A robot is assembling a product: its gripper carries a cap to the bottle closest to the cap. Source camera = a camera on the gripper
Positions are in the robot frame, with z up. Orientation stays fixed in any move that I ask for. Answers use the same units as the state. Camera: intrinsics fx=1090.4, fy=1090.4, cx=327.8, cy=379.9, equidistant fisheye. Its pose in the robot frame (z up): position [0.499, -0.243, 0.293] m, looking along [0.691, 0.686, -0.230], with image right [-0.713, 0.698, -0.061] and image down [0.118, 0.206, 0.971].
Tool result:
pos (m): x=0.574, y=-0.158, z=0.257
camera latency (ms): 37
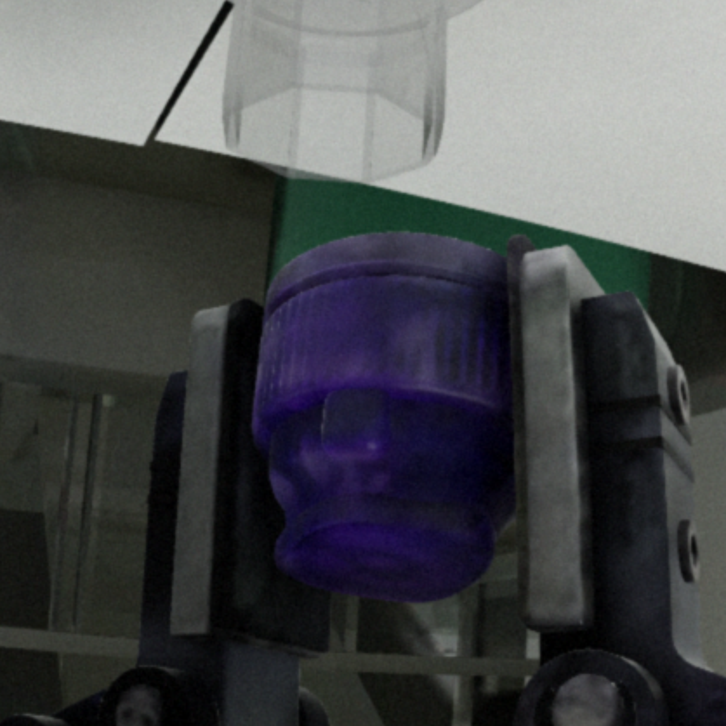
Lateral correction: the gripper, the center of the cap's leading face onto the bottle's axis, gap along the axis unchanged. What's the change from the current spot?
x=0.008, y=-0.007, z=0.000
